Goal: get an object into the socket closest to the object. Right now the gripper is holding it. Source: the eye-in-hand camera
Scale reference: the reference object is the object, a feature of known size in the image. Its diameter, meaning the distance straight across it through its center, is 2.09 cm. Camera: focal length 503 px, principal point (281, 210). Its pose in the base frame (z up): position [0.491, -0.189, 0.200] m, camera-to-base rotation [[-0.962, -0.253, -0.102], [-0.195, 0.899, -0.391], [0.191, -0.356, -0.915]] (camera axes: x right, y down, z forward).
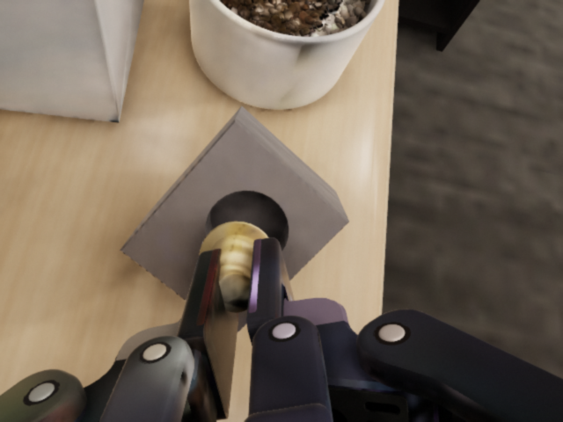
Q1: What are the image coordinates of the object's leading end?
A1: (237, 257)
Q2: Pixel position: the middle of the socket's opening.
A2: (247, 230)
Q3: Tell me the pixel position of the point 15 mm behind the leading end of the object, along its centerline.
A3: (233, 279)
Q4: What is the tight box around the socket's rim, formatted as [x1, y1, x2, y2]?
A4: [205, 190, 288, 268]
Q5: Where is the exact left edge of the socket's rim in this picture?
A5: (205, 224)
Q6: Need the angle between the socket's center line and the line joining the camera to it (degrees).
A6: 20
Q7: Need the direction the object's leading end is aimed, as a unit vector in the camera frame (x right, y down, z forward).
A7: [-0.02, -0.29, 0.96]
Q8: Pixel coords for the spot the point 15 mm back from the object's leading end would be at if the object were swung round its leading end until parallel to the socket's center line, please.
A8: (233, 280)
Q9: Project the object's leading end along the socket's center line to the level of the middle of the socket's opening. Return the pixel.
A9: (238, 251)
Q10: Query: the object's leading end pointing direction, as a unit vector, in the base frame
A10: [-0.01, -0.63, -0.78]
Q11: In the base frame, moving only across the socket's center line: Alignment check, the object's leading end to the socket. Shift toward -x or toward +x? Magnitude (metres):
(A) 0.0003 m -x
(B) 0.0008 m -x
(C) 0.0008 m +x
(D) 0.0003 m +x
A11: B
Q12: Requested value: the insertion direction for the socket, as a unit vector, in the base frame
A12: [0.00, -0.65, -0.76]
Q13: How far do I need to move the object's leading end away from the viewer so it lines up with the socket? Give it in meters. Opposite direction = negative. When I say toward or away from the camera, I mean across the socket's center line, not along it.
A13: -0.0067
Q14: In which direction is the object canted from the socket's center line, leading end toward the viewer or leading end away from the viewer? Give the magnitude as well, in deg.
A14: 1° away
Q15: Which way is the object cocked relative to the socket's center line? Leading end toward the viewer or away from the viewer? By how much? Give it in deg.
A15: 1° away
